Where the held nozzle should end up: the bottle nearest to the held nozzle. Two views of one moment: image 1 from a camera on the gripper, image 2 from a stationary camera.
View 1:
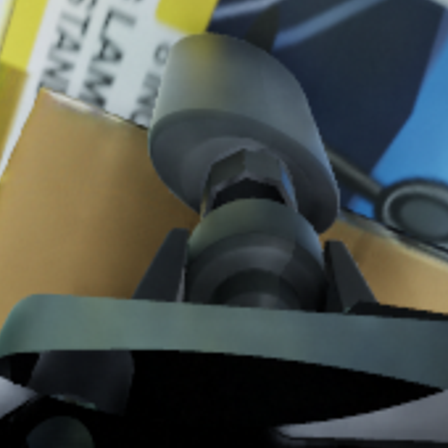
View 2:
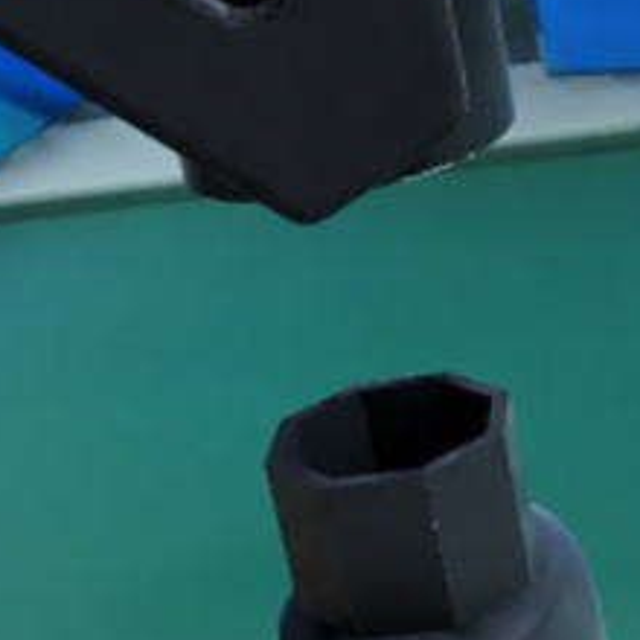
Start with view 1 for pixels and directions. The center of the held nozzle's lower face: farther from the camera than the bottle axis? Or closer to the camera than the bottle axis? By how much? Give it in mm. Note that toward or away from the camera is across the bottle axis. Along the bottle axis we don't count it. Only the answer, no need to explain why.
closer, 2 mm

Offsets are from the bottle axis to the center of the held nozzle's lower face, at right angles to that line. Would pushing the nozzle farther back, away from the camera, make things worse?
No

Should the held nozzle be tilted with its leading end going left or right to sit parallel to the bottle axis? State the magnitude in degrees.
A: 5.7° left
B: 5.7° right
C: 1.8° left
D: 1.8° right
C

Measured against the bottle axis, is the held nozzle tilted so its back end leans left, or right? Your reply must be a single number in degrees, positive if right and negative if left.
-1.8
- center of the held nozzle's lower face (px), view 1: x=254, y=261
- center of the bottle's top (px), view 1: x=249, y=217
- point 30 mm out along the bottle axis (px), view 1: x=255, y=285
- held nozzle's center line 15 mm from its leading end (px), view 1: x=254, y=301
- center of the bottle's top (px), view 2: x=387, y=427
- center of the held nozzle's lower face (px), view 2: x=349, y=149
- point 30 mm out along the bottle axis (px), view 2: x=313, y=73
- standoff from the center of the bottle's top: 24 mm
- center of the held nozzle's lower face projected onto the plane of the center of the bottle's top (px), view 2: x=405, y=422
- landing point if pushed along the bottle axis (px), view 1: x=249, y=210
